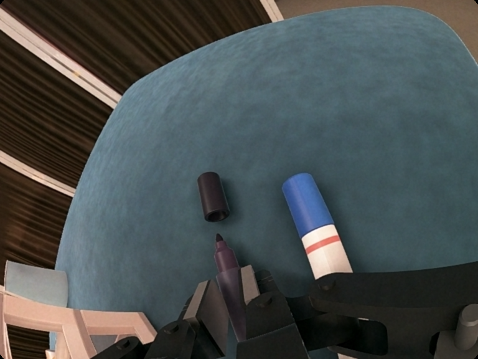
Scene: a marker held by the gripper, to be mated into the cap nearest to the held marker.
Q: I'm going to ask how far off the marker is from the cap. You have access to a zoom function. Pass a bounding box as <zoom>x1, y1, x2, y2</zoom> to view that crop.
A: <zoom>160, 190, 270, 300</zoom>
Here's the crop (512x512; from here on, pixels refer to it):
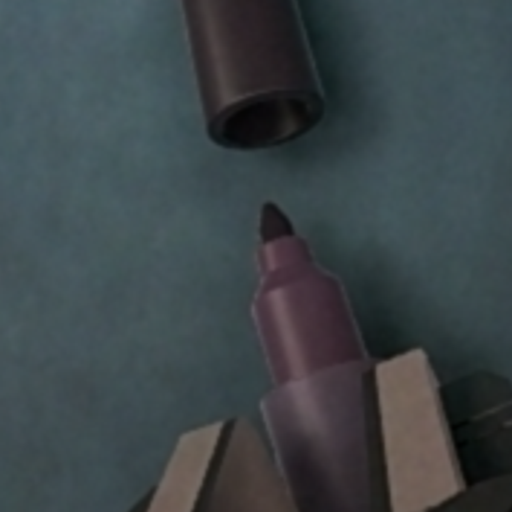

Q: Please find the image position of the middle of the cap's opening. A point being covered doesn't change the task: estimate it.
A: [266, 122]

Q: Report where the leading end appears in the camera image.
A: [267, 203]

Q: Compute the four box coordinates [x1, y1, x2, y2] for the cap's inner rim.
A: [223, 99, 310, 143]

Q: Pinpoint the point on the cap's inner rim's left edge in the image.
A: [223, 132]

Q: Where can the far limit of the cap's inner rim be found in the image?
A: [271, 140]

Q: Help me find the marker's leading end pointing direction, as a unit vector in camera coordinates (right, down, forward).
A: [-0.32, -0.74, 0.59]

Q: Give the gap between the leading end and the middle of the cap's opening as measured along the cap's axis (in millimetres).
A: 13.4 mm

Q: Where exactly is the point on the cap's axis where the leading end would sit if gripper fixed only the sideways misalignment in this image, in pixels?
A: [288, 207]

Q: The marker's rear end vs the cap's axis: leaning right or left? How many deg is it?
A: right, 3 degrees

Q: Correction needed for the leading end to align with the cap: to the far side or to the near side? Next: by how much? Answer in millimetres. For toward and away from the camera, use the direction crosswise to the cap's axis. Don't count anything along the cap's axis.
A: far side, 3.3 mm

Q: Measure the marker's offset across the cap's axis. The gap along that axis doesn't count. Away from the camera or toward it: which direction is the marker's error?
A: Toward the camera.
